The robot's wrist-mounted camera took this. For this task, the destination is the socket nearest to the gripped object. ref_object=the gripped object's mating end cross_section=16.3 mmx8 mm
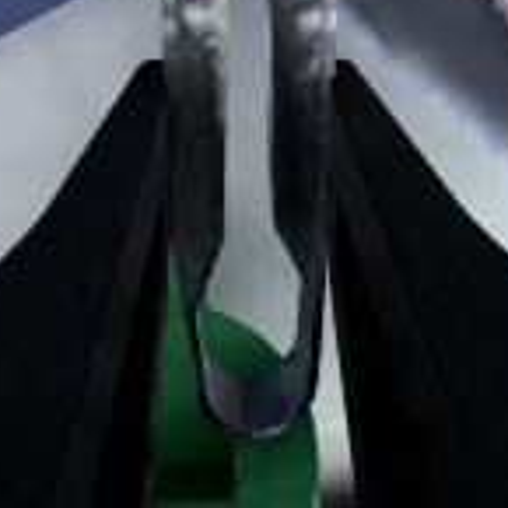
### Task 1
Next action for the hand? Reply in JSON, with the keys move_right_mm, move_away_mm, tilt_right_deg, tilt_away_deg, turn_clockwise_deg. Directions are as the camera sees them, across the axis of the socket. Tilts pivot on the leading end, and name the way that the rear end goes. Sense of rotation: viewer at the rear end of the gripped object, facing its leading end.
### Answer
{"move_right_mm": -13.7, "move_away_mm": 0.9, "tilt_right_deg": 0, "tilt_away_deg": -4, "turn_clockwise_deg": 6}
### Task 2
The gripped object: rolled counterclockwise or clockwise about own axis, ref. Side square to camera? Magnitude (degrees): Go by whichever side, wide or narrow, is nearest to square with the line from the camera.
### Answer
Counterclockwise, 8°
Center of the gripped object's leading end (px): (254, 410)
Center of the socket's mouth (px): (152, 445)
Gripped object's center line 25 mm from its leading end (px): (253, 259)
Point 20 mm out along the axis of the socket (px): (146, 343)
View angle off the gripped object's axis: 38°
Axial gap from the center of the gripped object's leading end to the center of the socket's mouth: 7.6 mm
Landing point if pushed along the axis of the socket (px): (254, 447)
